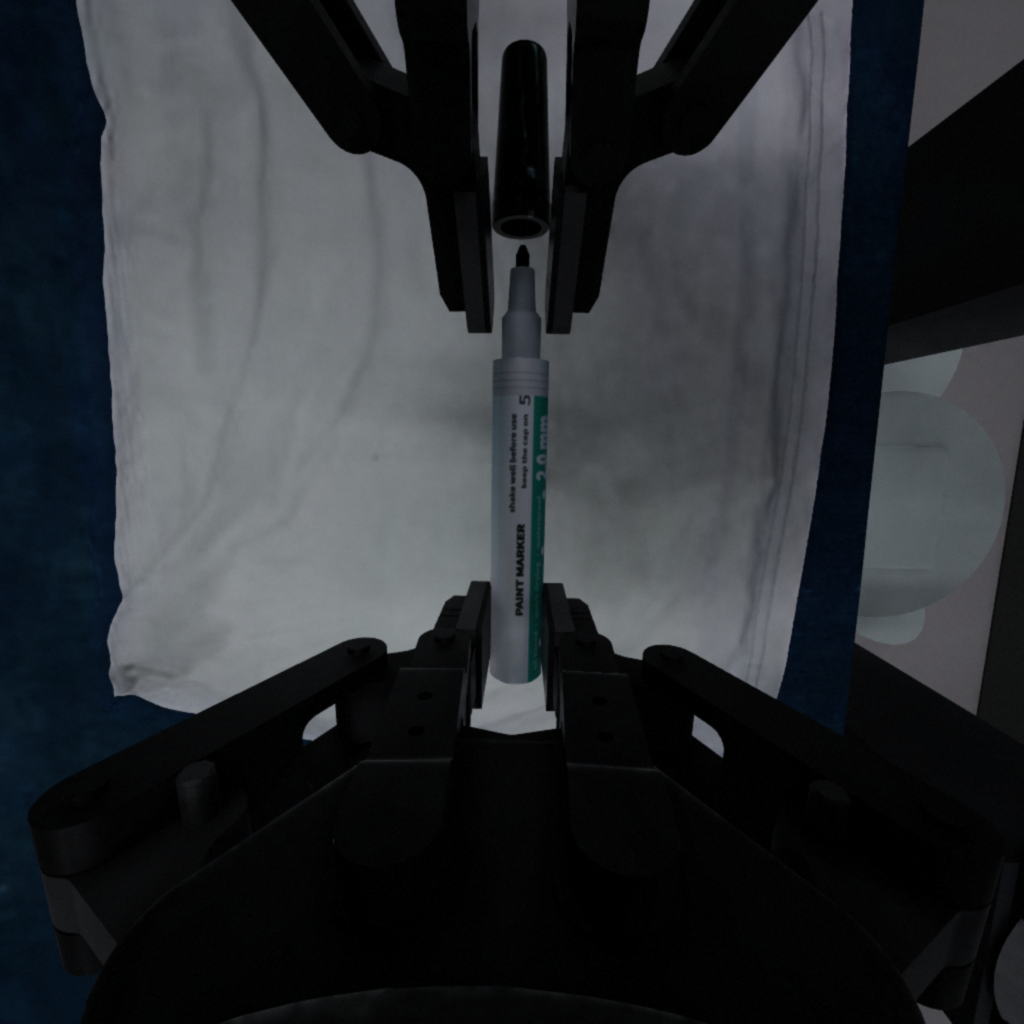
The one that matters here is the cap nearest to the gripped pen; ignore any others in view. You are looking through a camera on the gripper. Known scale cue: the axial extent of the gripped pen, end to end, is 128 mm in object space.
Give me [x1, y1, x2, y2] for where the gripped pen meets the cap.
[470, 190, 630, 350]
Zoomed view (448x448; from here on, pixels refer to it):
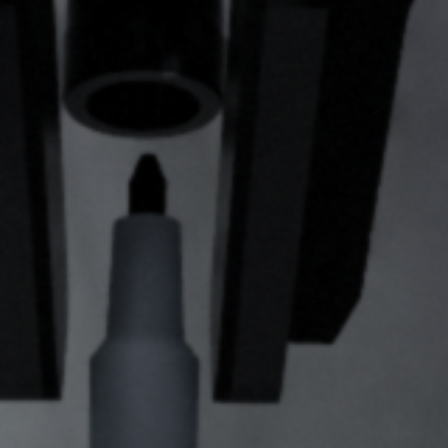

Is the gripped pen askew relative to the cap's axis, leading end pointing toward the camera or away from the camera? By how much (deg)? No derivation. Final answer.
0°

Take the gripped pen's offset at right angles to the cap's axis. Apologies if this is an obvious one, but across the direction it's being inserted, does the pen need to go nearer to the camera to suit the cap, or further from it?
further

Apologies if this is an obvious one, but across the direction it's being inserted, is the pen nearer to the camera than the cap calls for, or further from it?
nearer
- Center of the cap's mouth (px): [142, 106]
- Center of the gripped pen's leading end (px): [148, 155]
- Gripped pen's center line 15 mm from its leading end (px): [145, 313]
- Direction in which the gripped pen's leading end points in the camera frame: [0.02, -0.99, -0.15]
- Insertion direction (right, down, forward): [0.02, -0.99, -0.14]
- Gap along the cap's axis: 5.3 mm
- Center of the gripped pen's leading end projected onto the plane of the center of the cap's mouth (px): [149, 98]
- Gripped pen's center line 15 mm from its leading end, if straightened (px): [145, 313]
